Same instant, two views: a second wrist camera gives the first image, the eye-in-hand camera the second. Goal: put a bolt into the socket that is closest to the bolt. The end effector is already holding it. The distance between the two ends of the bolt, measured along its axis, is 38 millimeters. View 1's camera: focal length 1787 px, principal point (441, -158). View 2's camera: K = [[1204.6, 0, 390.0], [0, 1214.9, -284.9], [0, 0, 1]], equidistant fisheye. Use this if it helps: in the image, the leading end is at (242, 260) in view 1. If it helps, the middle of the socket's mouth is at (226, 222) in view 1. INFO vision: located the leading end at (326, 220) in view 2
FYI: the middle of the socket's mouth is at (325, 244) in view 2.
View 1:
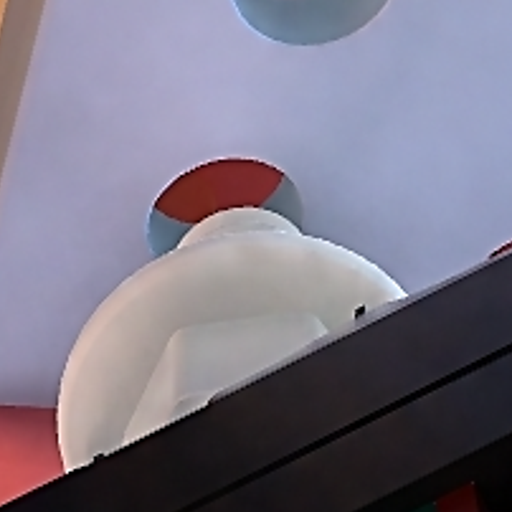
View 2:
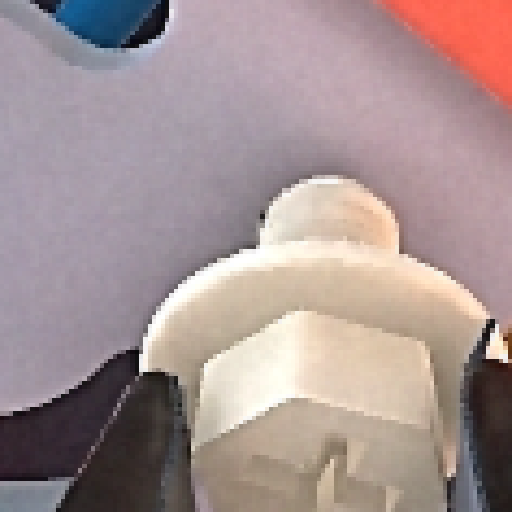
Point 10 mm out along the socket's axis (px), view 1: (241, 289)
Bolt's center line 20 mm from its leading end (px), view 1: (252, 367)
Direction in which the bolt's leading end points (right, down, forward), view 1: [-0.15, -0.25, 0.96]
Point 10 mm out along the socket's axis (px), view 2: (322, 282)
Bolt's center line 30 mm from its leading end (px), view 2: (318, 419)
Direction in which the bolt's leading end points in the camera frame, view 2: [-0.02, -0.22, 0.97]
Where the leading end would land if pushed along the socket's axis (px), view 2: (327, 213)
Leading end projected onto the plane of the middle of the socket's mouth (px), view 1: (239, 247)
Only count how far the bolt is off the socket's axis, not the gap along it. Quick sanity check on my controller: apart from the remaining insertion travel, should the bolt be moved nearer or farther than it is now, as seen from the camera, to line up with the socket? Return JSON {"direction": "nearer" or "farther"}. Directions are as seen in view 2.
{"direction": "farther"}
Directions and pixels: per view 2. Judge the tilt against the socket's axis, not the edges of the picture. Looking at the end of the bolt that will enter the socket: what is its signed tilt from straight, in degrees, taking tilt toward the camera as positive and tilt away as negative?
14°
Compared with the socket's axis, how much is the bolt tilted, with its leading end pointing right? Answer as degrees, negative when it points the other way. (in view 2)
-1
